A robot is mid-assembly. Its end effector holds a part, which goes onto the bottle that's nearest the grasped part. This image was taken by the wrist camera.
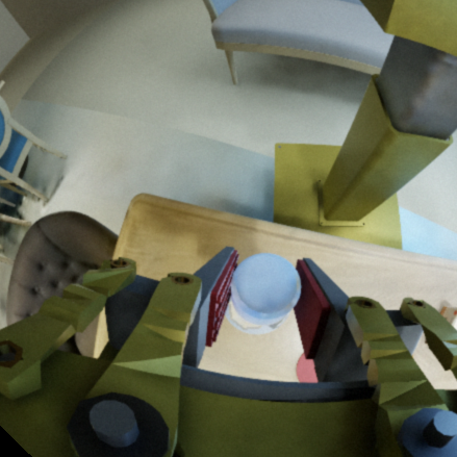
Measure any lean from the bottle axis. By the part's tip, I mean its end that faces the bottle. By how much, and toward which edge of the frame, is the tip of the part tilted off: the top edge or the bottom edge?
19° toward the bottom edge

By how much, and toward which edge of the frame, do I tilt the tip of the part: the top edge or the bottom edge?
19° toward the top edge

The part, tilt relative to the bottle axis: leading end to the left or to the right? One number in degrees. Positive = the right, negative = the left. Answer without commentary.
-7

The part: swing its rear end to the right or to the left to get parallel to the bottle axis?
Left

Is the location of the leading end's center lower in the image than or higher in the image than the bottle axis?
Higher

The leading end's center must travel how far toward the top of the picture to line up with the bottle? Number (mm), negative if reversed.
-9.6

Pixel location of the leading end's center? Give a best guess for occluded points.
(262, 296)

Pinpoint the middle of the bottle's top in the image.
(249, 309)

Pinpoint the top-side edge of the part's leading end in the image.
(261, 268)

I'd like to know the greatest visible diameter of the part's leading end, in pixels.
61 px

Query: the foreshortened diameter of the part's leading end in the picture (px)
58 px

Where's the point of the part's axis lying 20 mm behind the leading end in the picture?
(266, 285)

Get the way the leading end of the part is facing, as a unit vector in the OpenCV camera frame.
[-0.03, 0.60, 0.80]

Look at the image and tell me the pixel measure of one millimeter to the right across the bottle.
1.7

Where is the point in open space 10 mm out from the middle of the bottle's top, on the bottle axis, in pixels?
(247, 311)

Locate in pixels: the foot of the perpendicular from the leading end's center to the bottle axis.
(246, 313)

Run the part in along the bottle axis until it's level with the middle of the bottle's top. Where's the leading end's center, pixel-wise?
(263, 293)
